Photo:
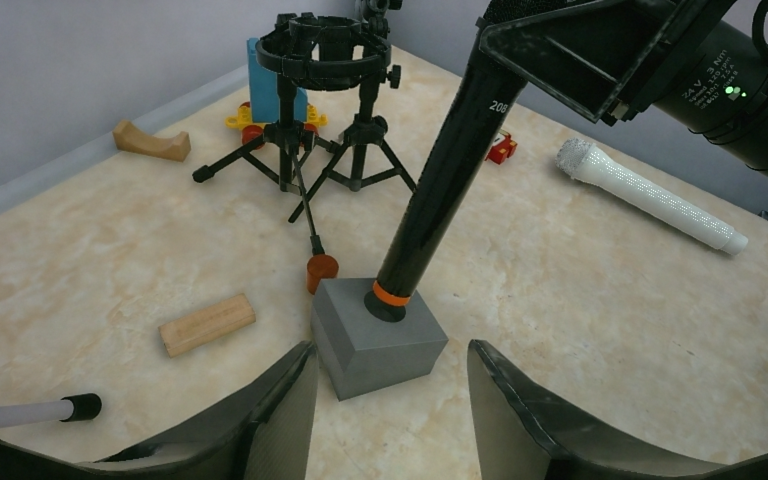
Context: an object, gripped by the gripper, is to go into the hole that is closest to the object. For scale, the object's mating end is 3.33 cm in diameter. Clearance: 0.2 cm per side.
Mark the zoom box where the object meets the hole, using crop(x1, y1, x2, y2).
crop(290, 140, 490, 340)
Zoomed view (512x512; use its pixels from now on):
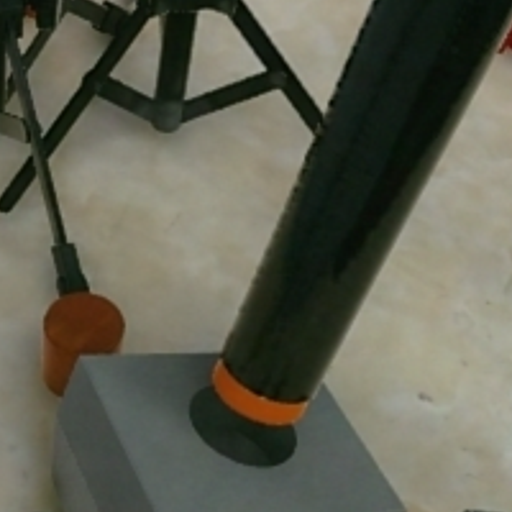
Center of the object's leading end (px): (257, 393)
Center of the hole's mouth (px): (243, 424)
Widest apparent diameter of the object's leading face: 98 px
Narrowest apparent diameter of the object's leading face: 53 px
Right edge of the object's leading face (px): (302, 415)
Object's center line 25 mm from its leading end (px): (287, 332)
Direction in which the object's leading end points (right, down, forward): [-0.36, 0.81, 0.47]
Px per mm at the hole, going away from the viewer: 1.9
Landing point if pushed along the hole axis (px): (244, 421)
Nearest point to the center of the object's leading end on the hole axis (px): (257, 396)
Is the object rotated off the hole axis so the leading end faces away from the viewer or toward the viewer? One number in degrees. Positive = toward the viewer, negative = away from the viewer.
4
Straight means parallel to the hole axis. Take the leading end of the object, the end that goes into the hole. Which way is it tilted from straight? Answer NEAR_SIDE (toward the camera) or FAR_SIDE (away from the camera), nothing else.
NEAR_SIDE
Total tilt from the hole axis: 4 deg
